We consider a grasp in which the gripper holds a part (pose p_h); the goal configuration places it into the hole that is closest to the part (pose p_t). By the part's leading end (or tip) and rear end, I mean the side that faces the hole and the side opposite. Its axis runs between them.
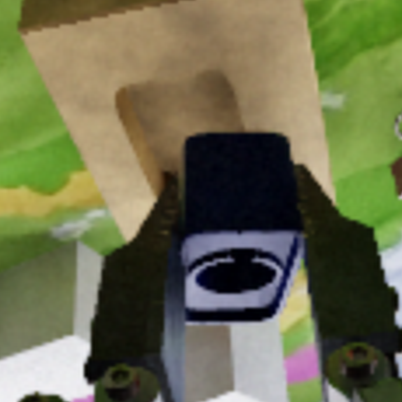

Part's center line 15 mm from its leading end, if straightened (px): (233, 239)
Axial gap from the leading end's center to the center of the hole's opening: 11.8 mm
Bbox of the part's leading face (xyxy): [174, 126, 293, 232]
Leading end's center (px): (228, 184)
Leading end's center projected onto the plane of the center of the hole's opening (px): (225, 145)
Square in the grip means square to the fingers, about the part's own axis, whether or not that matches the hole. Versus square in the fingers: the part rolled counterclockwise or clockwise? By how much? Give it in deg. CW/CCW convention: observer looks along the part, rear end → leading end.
11° clockwise
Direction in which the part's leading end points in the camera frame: [-0.06, -0.80, 0.59]
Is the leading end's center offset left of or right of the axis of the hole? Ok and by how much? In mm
8.0 mm right
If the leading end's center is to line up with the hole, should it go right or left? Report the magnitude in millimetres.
8.0 mm left
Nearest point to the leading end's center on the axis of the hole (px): (193, 188)
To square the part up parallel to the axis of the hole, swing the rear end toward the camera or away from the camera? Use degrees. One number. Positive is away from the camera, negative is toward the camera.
-6
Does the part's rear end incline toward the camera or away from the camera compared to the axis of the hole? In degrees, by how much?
6° away
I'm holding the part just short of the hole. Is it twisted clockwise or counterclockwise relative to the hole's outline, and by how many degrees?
Clockwise, 15 degrees.
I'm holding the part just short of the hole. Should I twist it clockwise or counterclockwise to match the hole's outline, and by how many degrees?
Counterclockwise, 15 degrees.
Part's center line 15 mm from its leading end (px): (233, 243)
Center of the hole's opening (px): (191, 148)
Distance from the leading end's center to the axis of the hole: 8.0 mm
